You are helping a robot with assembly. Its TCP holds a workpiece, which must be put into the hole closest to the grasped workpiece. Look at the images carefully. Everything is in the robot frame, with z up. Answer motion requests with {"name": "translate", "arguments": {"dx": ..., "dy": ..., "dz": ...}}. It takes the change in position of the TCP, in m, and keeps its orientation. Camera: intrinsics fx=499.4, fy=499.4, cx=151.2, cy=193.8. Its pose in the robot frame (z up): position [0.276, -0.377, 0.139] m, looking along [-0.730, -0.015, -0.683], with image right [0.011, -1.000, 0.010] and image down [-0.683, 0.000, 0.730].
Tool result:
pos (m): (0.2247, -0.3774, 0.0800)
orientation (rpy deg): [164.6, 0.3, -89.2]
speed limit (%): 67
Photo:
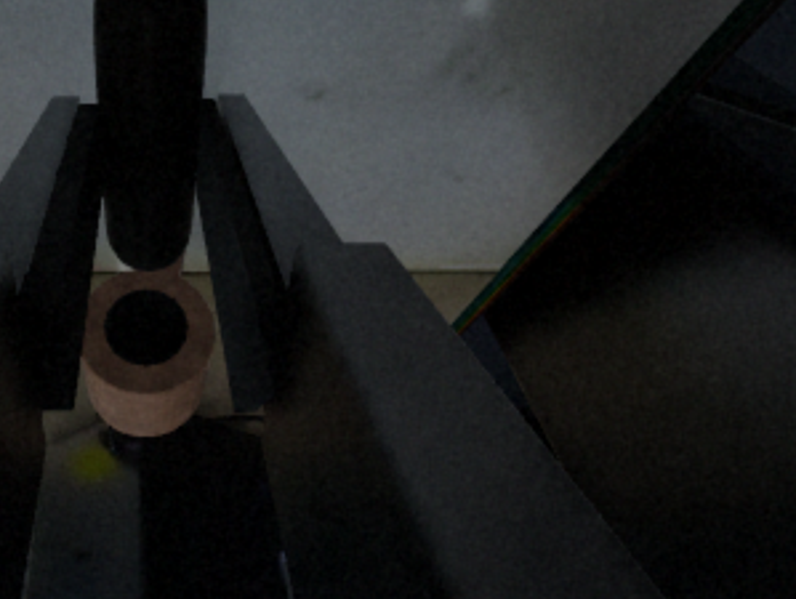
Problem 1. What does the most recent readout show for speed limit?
67%
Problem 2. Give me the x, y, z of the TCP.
(0.2247, -0.3774, 0.0800)
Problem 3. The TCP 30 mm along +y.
{"name": "translate", "arguments": {"dx": 0.0000, "dy": 0.0300, "dz": 0.0000}}
